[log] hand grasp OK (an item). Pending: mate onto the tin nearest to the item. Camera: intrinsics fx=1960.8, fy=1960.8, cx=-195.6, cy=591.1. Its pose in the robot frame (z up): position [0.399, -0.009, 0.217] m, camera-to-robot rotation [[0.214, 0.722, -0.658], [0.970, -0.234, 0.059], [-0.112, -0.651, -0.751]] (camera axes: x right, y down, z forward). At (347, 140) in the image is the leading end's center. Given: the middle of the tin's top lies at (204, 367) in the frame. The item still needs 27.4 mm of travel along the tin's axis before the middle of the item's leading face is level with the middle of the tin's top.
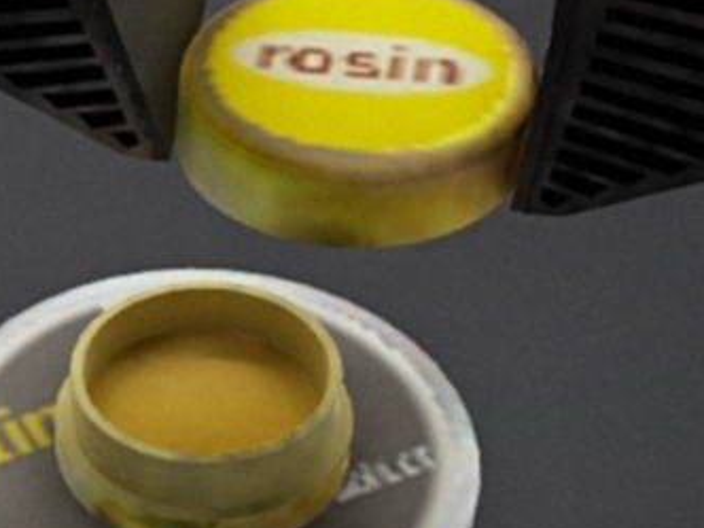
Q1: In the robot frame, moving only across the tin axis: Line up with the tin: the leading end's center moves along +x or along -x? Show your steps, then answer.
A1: Move right ≈ -11.3 mm, along [0.41, 0.91, 0.00]
Move to the far side ≈ -0.8 mm, along [-0.91, 0.41, 0.00]
x: -11.3 × 0.41 + -0.8 × -0.91 = -3.9 mm
=> -x
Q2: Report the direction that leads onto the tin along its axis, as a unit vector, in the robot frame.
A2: [0.00, 0.00, -1.00]
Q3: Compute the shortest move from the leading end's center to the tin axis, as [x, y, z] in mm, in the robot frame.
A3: [-3.9, -10.6, 0.0]
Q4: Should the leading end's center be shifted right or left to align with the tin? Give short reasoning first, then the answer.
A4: Leading end at (347, 140), tin at (204, 367)
Gap along the axis ≈ 27.4 mm
Pushed straight on, it lands at (321, 368)
Its miss has a component of 116.3 px right
Scale that way ≈ 10.28 px/mm
Offset = 116.3 / 10.28 = 11.3 mm
=> Left
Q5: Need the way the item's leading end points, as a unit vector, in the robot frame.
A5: [0.01, -0.02, -1.00]
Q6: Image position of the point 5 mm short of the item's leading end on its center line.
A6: (354, 92)
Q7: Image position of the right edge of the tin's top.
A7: (343, 375)
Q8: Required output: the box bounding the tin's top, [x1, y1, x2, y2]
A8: [70, 280, 342, 462]
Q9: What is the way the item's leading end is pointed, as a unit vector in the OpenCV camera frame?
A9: [0.10, 0.66, 0.74]
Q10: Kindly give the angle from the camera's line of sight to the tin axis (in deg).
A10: 47
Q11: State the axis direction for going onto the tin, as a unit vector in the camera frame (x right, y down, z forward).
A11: [0.11, 0.65, 0.75]
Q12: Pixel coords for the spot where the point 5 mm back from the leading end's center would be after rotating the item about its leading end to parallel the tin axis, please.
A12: (353, 93)
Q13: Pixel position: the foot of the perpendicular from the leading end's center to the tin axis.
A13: (217, 142)
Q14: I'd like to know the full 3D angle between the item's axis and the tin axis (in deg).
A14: 1
